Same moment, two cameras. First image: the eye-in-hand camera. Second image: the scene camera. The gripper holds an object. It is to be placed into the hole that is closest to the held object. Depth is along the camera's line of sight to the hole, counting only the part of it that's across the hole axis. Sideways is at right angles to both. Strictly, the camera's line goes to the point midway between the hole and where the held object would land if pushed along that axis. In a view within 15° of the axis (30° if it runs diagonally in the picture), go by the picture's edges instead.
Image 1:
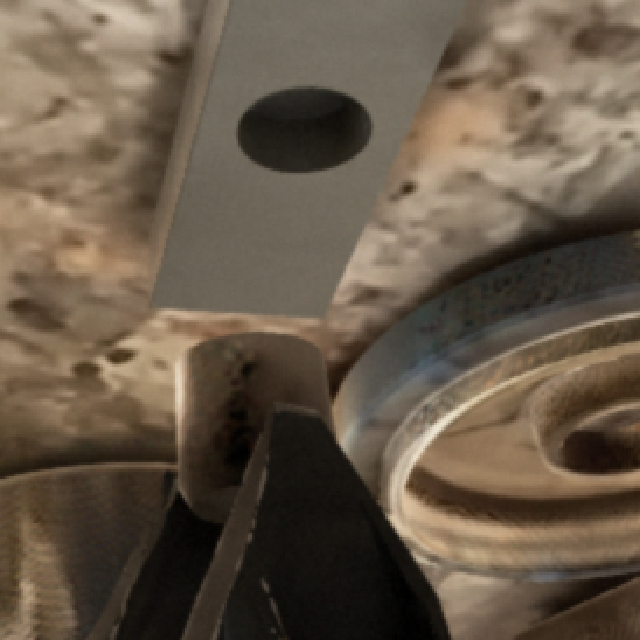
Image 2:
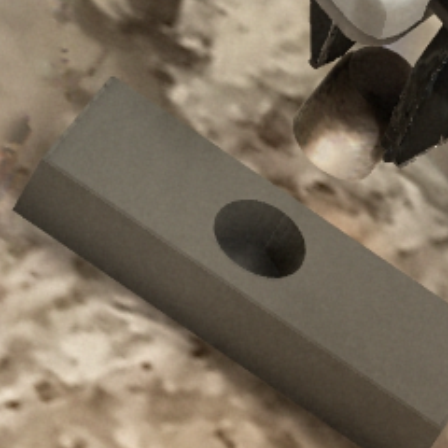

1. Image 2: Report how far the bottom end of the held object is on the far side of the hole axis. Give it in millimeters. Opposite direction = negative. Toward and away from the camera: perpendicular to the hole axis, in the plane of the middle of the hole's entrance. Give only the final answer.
-9
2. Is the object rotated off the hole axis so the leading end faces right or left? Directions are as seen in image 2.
Left
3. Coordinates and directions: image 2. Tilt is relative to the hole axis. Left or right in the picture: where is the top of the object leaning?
Right
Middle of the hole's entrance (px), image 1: [305, 131]
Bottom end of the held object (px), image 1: [250, 364]
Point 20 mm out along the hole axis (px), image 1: [319, 251]
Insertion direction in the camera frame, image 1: [-0.09, -0.73, 0.68]
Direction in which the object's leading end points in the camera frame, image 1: [-0.09, -0.80, 0.60]
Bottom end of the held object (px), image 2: [335, 140]
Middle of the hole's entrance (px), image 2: [260, 238]
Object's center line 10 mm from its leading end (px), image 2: [365, 104]
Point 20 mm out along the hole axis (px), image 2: [307, 162]
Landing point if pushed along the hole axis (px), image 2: [252, 274]
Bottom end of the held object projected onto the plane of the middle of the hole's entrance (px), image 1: [235, 138]
